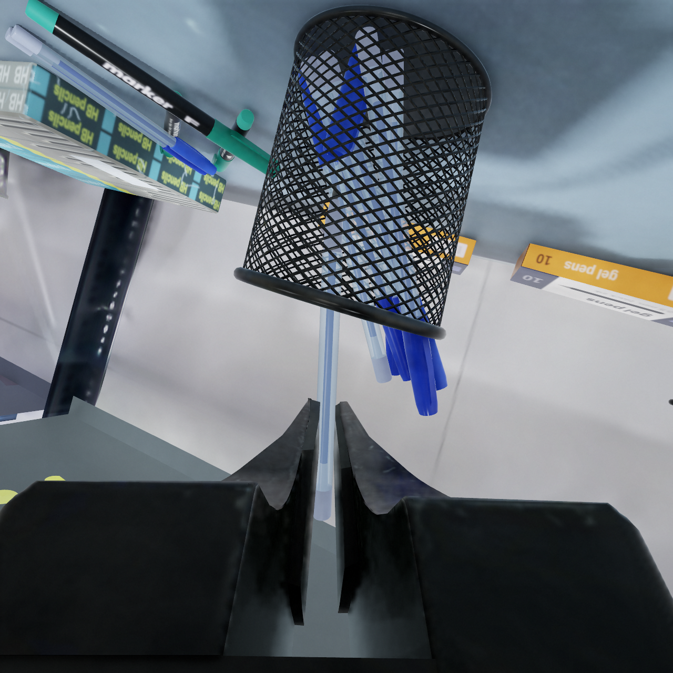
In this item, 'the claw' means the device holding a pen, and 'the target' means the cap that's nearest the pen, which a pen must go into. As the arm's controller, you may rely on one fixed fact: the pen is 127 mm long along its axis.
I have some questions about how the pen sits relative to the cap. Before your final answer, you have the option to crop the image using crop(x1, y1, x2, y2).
crop(260, 120, 400, 260)
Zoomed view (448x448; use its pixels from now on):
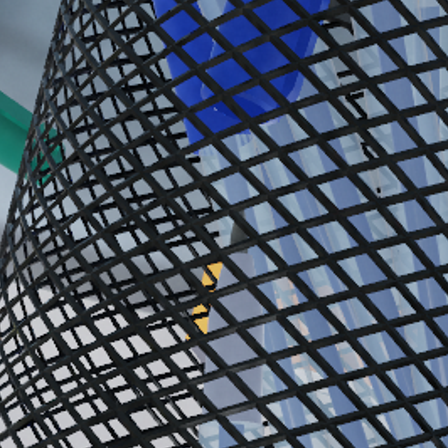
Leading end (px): [240, 201]
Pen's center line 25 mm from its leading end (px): [231, 425]
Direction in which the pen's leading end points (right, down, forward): [0.04, -0.99, -0.09]
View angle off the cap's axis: 71.2°
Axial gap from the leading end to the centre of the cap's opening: 10.8 mm
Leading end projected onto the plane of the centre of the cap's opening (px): [268, 107]
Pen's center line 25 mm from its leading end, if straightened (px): [178, 416]
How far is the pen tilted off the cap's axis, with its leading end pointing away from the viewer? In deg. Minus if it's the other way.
+1.5
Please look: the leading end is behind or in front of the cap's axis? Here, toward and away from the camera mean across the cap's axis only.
In front
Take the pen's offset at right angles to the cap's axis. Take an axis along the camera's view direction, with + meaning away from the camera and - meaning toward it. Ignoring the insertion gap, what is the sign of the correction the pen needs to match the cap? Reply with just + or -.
+
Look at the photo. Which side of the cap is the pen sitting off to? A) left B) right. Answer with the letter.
B
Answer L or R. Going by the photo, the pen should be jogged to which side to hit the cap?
L
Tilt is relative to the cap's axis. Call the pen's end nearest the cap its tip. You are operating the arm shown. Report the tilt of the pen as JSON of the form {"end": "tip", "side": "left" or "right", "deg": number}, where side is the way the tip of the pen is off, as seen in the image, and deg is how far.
{"end": "tip", "side": "left", "deg": 14.1}
